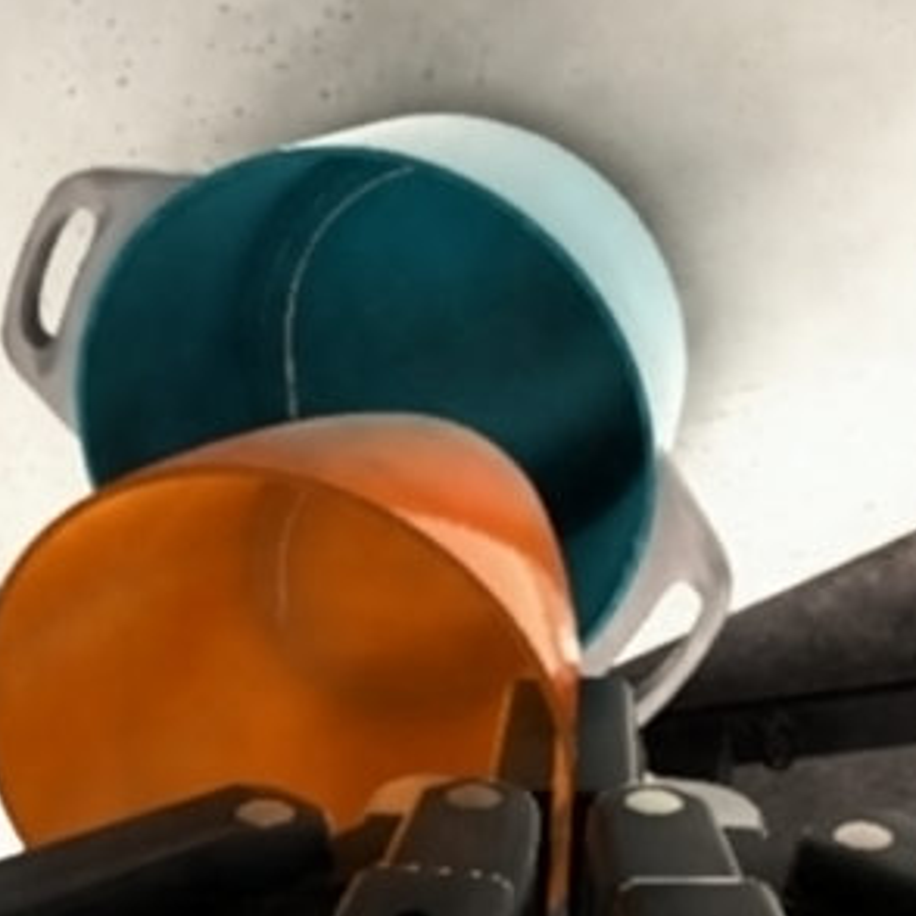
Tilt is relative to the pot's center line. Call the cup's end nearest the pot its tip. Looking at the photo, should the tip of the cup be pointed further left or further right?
It should be pointed further right.
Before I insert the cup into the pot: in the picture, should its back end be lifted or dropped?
Dropped
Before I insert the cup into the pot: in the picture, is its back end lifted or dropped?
Lifted
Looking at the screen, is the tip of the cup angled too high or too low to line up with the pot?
Too low
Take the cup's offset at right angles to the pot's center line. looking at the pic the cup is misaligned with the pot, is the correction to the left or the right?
to the left
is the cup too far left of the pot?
no
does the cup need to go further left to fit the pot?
yes
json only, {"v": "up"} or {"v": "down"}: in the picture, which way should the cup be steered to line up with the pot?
{"v": "up"}
